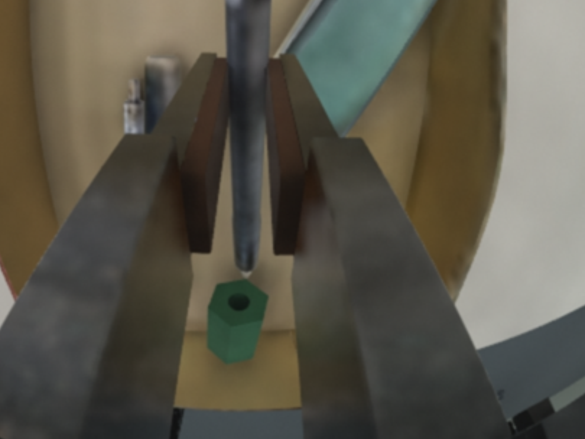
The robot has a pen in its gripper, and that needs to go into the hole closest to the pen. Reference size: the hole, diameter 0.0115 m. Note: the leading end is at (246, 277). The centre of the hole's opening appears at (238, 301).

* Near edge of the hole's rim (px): (237, 310)
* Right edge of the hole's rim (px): (249, 303)
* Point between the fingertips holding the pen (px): (247, 85)
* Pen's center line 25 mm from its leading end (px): (246, 257)
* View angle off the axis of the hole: 32°
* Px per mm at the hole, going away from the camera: 1.5
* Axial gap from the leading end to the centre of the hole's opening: 0.0181 m
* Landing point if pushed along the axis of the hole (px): (243, 296)
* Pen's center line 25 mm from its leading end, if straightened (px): (250, 246)
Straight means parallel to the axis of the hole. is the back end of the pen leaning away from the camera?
no
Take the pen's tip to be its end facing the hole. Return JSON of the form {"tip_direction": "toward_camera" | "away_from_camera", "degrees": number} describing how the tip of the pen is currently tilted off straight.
{"tip_direction": "away_from_camera", "degrees": 15}
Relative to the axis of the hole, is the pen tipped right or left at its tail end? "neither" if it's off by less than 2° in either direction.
Left
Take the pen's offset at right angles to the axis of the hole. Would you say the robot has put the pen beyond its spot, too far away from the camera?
Yes
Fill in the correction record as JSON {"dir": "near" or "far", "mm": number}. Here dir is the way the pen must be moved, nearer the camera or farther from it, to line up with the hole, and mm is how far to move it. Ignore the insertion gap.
{"dir": "near", "mm": 3.8}
